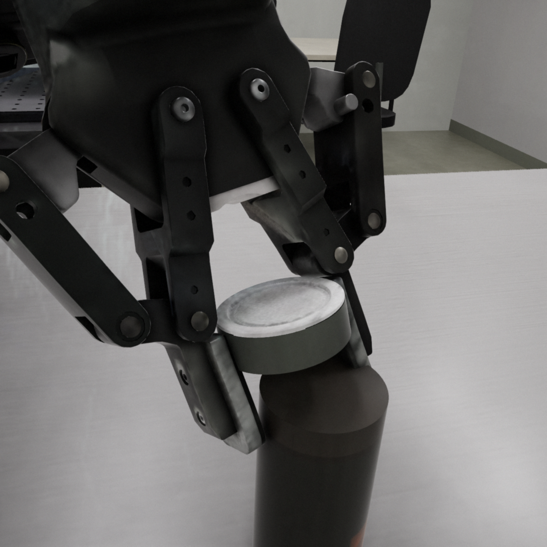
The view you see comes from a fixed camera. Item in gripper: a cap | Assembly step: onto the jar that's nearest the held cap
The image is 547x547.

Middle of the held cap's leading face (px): (286, 339)
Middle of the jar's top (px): (323, 387)
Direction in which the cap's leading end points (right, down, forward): [0.19, 0.92, 0.34]
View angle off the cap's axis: 63°
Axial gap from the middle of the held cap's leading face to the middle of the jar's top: 12.6 mm

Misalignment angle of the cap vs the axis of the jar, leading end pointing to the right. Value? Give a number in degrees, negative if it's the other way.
14

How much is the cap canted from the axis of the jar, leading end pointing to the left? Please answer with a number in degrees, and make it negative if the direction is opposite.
-14

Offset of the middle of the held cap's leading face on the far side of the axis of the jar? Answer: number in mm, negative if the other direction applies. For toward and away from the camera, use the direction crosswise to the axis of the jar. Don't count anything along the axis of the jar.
5.7

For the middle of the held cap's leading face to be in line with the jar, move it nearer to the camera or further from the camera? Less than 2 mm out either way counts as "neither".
Nearer

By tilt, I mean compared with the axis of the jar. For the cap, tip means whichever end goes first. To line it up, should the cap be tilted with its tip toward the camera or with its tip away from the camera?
Tilt it 6° with its tip away from the camera.

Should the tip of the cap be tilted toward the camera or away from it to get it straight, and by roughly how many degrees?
Away from the camera, 6°
